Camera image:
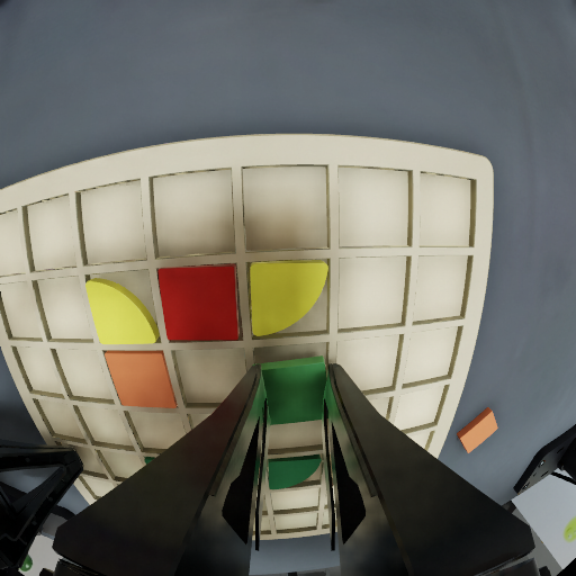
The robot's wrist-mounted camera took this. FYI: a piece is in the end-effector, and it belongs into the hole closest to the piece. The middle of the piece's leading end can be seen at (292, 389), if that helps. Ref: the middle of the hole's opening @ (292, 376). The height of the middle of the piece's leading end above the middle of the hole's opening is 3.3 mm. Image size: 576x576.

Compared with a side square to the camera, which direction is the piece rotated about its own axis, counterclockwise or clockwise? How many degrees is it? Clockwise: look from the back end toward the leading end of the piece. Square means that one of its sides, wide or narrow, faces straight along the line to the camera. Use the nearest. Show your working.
Across its leading end, its midline runs from (258, 392) to (327, 384)
Square to the camera, that would run from (257, 388) to (327, 388)
So it's rolled about 9° counterclockwise
=> Counterclockwise, 9°

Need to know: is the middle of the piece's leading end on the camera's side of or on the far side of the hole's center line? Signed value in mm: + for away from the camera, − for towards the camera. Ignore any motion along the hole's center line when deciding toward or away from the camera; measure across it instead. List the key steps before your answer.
Leading end at (292, 389), hole at (292, 376)
Gap along the axis ≈ 3.3 mm
Pushed straight in, it lands at (291, 383)
Its miss has a component of 6.9 px away from the camera
Scale that way ≈ 2.18 px/mm
Offset = 6.9 / 2.18 = 3.2 mm
=> 3.2

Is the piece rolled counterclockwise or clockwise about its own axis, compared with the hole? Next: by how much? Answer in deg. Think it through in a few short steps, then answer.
Across its leading end, its midline runs from (258, 392) to (327, 384)
Matched to the hole, that would run from (257, 389) to (327, 387)
So it's rolled about 7° counterclockwise
=> Counterclockwise, 7°

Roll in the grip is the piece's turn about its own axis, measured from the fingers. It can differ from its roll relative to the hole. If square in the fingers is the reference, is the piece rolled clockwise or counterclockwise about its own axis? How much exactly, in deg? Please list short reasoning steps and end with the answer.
Across its leading end, its midline runs from (258, 392) to (327, 384)
Square in the fingers, that would run from (257, 388) to (327, 388)
So it's rolled about 8° counterclockwise
=> Counterclockwise, 8°

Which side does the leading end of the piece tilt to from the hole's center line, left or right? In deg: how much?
Right, 6°

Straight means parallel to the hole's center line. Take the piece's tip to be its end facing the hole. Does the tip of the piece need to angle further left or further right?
Further left
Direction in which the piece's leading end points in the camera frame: [0.02, -0.26, 0.96]
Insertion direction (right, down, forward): [-0.09, -0.28, 0.96]
